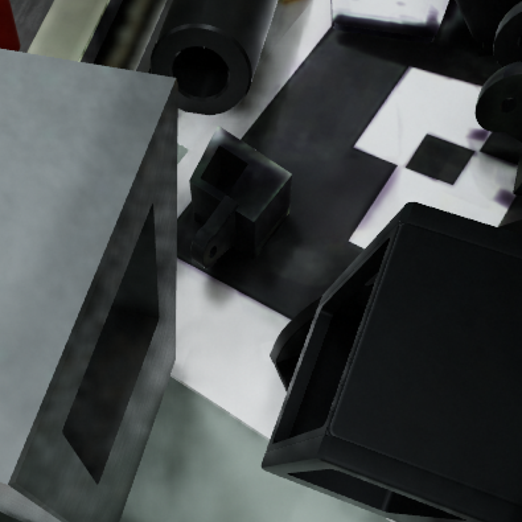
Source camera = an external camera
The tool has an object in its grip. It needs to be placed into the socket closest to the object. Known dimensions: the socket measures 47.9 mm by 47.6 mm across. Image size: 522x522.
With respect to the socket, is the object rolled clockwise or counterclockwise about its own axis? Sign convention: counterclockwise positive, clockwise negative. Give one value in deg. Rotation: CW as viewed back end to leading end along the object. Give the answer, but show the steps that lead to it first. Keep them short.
Across its leading end, its midline runs from [281, 464] to [357, 254]
Matched to the socket, that would run from [286, 462] to [350, 262]
So it's rolled about 9° counterclockwise
=> 9
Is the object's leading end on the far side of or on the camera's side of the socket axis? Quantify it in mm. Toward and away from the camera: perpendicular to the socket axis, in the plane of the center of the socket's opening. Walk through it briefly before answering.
Leading end at [320, 357], socket at [122, 361]
Gap along the axis ≈ 38.2 mm
Pushed straight in, it lands at [134, 307]
Its miss has a component of 2.3 px towards the camera
Scale that way ≈ 0.98 px/mm
Offset = 2.3 / 0.98 = 2.3 mm
=> camera's side, 2.3 mm
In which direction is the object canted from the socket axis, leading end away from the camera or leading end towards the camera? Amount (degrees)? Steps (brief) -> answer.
If it were straight, the object would be seen about 96° from end-on
It's seen about 101° from end-on
Its back end leans 101 - 96 = 5° away from the camera, so its leading end points towards the camera
=> towards, 5°
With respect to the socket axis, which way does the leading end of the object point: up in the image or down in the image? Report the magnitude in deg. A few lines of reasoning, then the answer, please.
Leading end at [320, 357]
30 mm back along its center line: [476, 412]
If it were straight, that would be at [487, 401]
The difference has a component of 12.9 px down in the image
At about 5.49 px/mm, that's 12.9 / 5.49 = 2.3 mm
Its back end leans asin(2.3 / 30) = 4° that way, so its leading end points up in the image
=> up, 4°
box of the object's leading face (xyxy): [258, 196, 409, 468]
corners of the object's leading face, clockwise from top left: [409, 196], [316, 458], [258, 468], [322, 293]
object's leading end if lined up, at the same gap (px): [300, 413]
